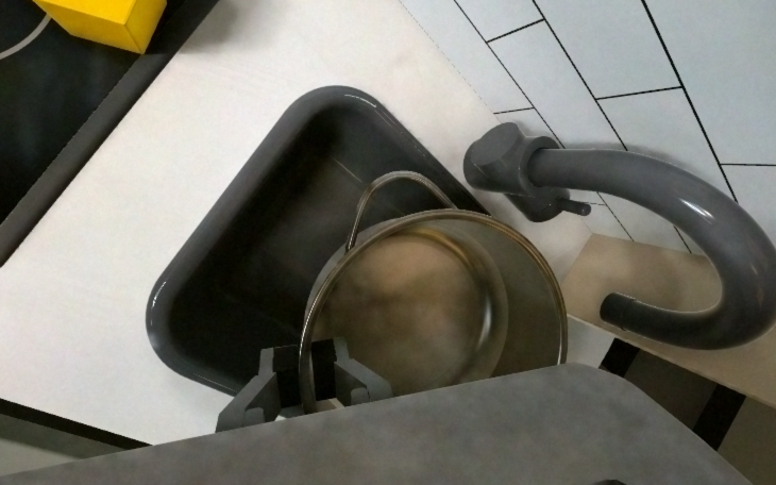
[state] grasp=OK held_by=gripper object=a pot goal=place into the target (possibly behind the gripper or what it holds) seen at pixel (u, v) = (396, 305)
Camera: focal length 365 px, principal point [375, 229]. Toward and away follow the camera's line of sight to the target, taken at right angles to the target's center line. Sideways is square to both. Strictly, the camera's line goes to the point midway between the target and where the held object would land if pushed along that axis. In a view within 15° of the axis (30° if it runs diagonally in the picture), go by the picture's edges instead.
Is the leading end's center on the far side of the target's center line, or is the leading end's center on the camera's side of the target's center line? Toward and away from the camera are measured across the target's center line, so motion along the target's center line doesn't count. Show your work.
Leading end at [404, 317], target at [396, 305]
Gap along the axis ≈ 28.2 mm
Pushed straight in, it lands at [383, 299]
Its miss has a component of 14.7 px towards the camera
Scale that way ≈ 1.33 px/mm
Offset = 14.7 / 1.33 = 11.1 mm
Answer: Camera's side
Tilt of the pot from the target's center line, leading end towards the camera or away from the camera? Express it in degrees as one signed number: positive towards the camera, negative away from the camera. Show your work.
If it were straight, the pot would be seen about 37° from end-on
It's seen about 26° from end-on
Its back end leans 37 - 26 = 11° towards the camera, so its leading end points away from the camera
Answer: -11
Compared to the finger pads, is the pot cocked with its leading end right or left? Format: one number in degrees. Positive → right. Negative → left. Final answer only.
-2
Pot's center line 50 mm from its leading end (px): [443, 352]
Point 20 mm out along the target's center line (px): [412, 317]
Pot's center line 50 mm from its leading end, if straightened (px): [460, 362]
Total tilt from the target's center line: 12 deg
